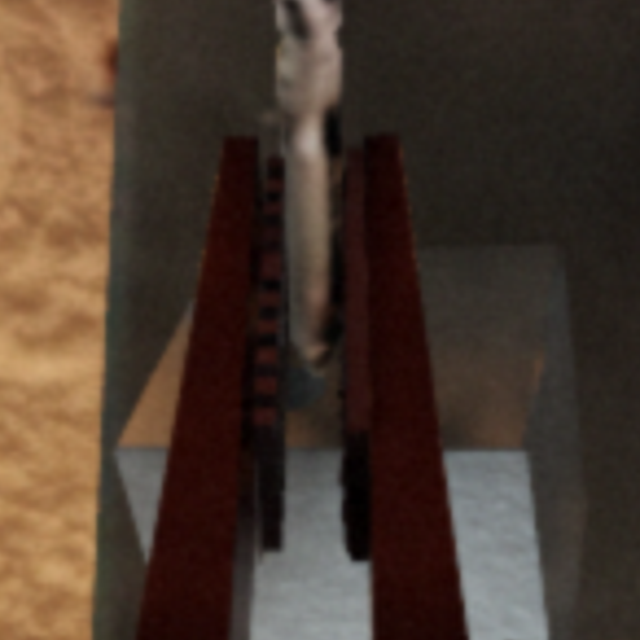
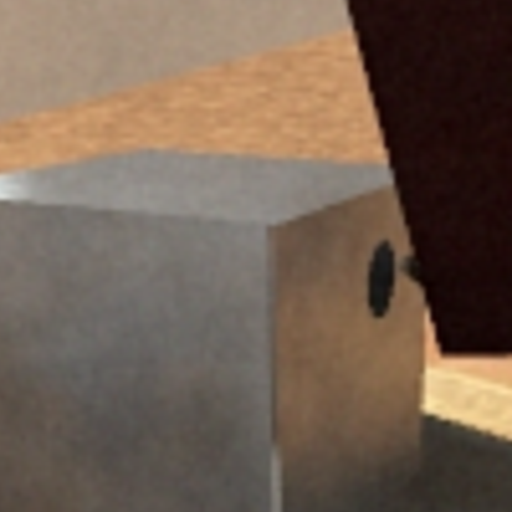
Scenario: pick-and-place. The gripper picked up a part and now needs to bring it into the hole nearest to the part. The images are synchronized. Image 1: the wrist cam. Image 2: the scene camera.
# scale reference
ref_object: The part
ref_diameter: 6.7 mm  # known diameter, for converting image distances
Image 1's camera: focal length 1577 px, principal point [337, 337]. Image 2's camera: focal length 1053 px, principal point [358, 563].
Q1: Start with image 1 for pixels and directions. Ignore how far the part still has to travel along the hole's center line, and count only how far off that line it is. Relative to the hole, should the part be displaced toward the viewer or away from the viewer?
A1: Away from the viewer

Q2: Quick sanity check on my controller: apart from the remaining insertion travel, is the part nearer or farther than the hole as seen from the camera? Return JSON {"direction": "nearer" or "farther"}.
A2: {"direction": "nearer"}

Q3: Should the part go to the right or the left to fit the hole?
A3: It should go to the left.

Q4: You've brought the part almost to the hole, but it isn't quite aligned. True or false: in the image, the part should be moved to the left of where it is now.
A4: True
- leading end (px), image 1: [317, 372]
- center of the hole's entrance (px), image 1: [286, 388]
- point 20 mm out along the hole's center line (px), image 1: [258, 254]
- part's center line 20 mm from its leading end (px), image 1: [313, 230]
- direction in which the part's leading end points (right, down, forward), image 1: [0.01, 0.84, 0.54]
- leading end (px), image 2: [402, 264]
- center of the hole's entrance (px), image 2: [381, 280]
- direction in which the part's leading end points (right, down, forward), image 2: [-0.86, -0.27, 0.43]
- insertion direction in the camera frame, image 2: [-0.92, -0.19, 0.34]
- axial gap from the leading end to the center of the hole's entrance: 4.9 mm
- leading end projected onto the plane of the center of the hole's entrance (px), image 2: [366, 261]
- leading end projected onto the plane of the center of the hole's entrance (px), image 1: [323, 405]
